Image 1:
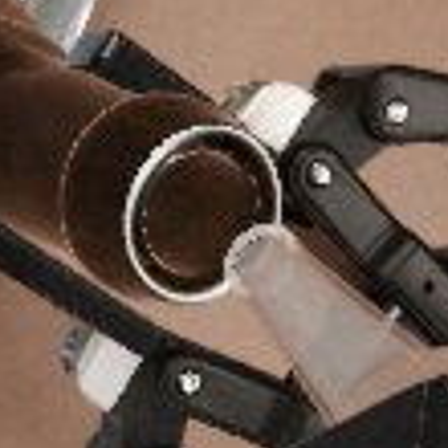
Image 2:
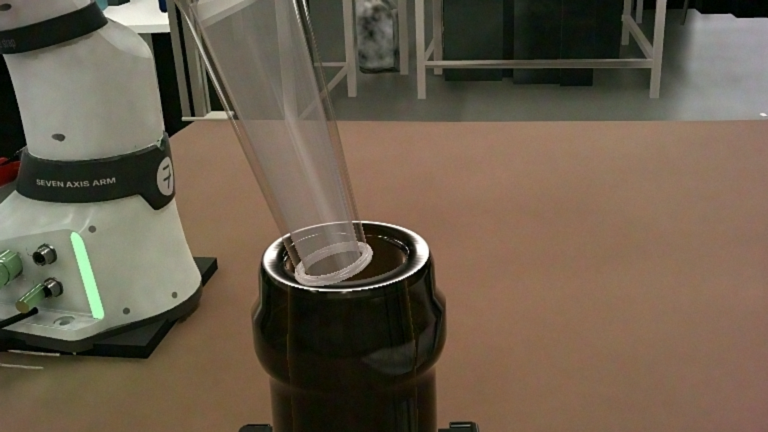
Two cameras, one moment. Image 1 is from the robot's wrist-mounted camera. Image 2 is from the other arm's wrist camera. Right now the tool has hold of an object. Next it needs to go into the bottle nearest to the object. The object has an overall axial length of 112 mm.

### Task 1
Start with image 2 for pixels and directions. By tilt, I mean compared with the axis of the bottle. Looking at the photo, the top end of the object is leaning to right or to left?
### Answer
left

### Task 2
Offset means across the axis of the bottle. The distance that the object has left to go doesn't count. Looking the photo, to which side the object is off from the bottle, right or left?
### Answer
Left

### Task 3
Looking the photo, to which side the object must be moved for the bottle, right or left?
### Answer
Right

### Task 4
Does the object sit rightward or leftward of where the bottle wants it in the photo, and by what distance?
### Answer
Leftward, 2 mm

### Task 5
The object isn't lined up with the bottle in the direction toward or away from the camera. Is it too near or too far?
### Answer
Too near

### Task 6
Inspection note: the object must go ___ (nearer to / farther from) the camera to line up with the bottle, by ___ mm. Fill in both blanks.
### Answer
Farther from, 11 mm

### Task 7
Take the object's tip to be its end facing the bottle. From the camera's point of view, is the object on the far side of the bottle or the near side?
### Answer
The near side
